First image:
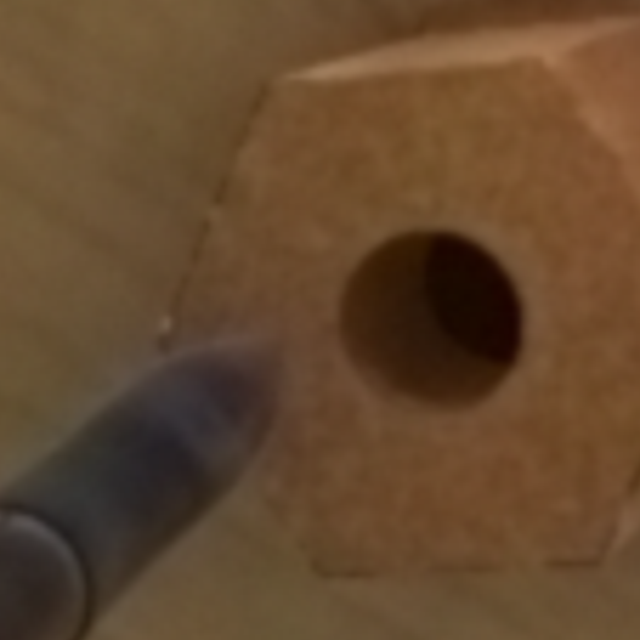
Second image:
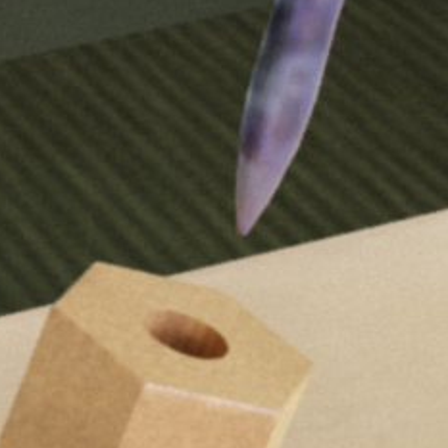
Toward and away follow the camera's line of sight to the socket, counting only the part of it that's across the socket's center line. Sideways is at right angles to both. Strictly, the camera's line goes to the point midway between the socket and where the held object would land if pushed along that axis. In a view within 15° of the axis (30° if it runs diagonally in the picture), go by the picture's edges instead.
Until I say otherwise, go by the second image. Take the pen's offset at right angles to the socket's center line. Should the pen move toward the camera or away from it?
toward
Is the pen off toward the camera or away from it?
away
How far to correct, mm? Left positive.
1.9 mm
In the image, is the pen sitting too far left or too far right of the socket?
Right
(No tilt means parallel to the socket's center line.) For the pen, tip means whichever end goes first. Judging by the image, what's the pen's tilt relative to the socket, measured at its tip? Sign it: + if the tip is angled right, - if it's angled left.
5.8°
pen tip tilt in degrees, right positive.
5.8
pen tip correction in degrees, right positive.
-5.8
